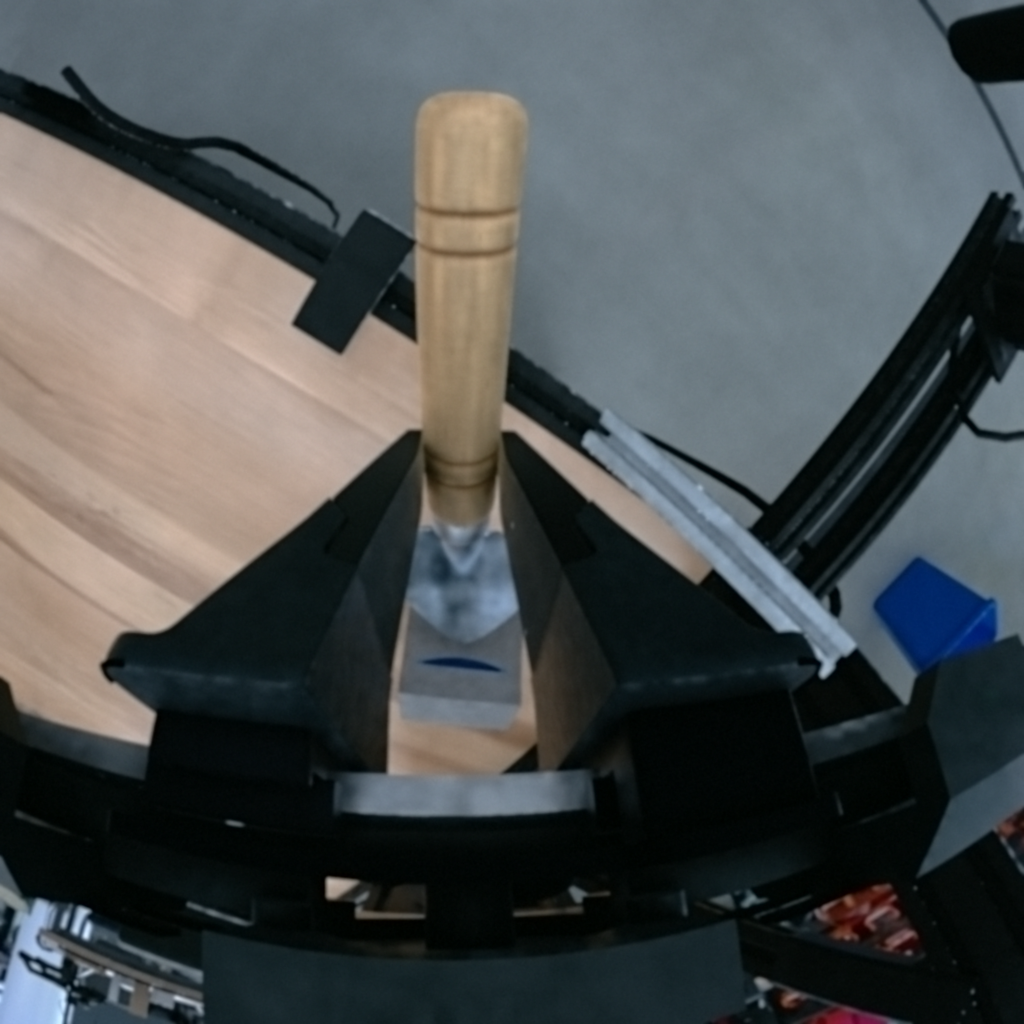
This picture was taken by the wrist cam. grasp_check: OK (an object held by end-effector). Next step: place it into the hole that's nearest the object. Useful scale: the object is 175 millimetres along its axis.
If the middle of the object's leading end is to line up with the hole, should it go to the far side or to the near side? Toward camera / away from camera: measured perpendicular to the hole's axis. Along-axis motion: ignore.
Near side
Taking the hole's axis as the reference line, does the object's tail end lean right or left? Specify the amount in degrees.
5° left
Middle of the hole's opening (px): (462, 663)
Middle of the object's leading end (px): (463, 642)
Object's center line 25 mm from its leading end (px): (462, 611)
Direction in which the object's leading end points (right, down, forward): [-0.08, 0.64, 0.76]
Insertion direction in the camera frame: [-0.17, 0.63, 0.75]
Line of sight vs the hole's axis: 23°
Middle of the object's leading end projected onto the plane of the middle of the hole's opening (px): (460, 656)
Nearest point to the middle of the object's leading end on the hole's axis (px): (465, 649)
